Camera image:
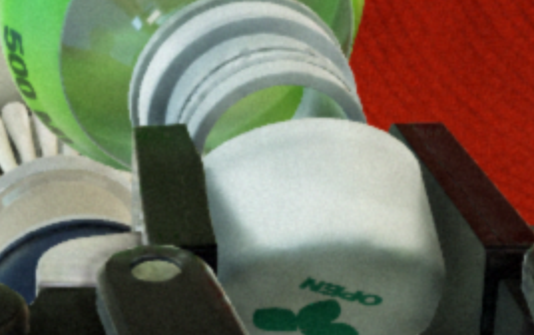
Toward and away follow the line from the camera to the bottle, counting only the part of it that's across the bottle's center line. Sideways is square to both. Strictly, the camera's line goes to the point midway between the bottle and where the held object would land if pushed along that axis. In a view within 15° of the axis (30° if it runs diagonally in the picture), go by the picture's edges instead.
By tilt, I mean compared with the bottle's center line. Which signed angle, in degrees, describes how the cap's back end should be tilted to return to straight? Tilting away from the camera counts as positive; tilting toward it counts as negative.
-18°
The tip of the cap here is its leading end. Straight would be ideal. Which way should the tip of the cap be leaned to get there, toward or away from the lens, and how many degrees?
Away from the lens, 18°
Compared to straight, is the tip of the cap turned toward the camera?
Yes
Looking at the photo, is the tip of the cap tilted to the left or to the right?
To the right.
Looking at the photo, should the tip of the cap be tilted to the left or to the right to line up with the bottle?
To the left.
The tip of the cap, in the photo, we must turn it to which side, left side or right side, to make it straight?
left
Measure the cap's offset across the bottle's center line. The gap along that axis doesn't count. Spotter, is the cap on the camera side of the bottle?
Yes
